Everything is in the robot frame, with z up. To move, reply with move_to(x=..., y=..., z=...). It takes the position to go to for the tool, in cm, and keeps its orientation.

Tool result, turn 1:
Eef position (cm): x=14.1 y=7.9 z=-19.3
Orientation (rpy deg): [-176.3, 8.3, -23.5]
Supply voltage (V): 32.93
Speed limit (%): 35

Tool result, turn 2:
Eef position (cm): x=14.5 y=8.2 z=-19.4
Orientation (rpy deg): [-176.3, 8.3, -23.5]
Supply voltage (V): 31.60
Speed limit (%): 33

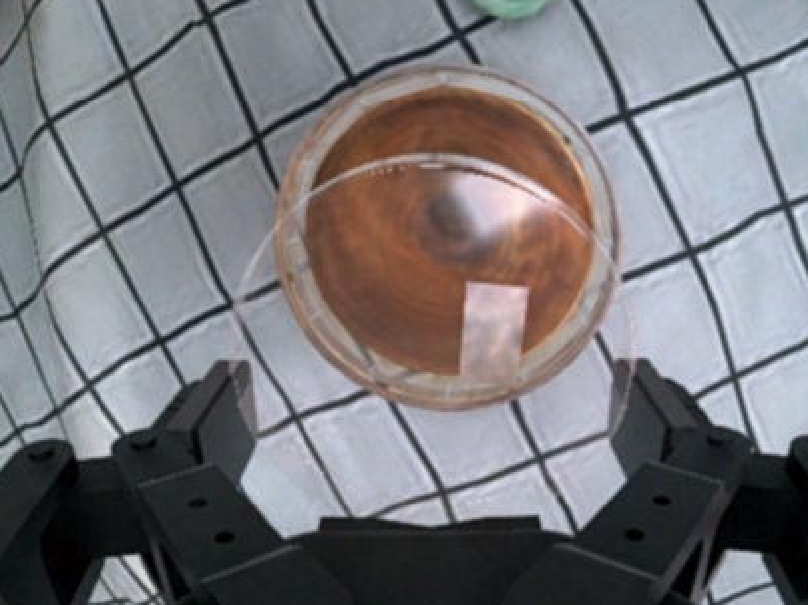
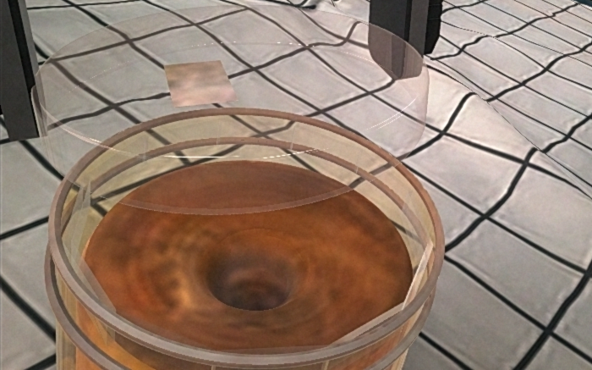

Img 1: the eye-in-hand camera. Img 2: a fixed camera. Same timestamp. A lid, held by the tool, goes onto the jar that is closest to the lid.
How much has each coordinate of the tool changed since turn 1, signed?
x=0.4 y=0.3 z=-0.1
